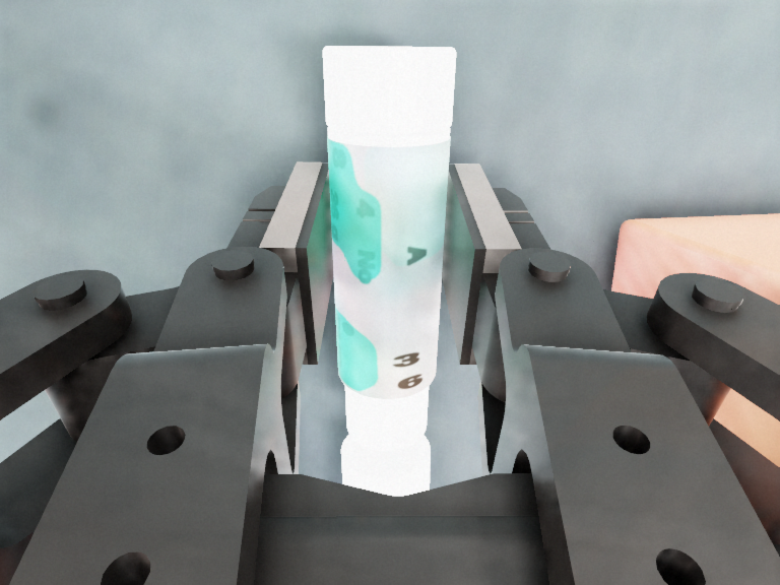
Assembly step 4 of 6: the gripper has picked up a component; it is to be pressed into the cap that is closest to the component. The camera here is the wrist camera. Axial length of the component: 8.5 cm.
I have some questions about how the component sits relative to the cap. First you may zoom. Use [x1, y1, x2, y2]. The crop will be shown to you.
[170, 100, 610, 540]
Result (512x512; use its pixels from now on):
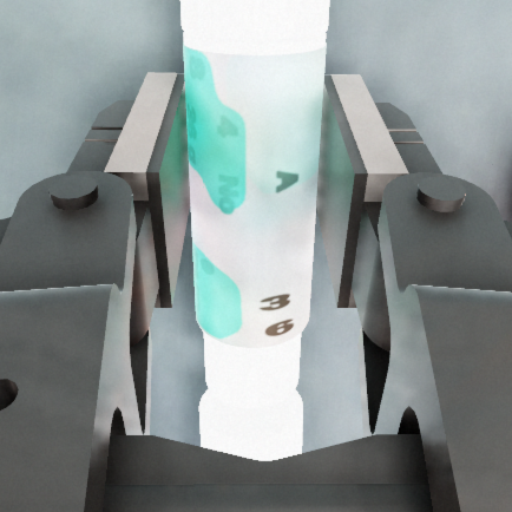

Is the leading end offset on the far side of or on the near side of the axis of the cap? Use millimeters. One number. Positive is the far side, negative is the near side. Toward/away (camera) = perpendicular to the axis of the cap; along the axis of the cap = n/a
-2

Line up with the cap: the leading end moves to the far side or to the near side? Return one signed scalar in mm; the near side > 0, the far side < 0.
-2

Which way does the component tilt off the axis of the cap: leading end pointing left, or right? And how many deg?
1° left

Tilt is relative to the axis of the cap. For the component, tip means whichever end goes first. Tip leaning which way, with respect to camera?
Away from the camera.
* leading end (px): (252, 375)
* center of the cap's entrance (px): (251, 403)
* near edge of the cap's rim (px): (251, 435)
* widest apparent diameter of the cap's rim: 90 px
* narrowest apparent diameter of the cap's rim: 57 px
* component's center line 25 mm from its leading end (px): (252, 277)
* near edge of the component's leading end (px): (252, 409)
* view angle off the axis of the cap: 53°
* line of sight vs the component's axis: 48°
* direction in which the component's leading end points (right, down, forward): [-0.01, 0.89, 0.45]
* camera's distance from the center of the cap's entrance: 13.5 cm
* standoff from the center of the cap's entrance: 9 mm
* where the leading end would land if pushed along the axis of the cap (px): (252, 410)
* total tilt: 7°
